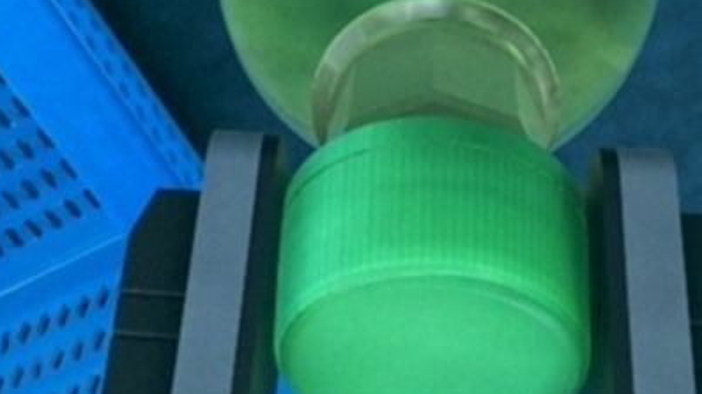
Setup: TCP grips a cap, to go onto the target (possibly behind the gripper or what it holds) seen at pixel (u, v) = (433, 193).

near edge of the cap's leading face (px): [432, 113]
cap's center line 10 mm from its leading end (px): [431, 298]
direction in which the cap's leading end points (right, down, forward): [0.09, -0.70, 0.71]
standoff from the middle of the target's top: 1.0 cm
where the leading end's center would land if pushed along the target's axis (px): [432, 170]
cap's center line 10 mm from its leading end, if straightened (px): [432, 278]
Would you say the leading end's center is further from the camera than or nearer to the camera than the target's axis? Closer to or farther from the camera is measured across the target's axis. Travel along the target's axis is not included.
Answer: nearer
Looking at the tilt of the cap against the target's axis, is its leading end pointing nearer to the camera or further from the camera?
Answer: nearer
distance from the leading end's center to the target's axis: 0.3 cm
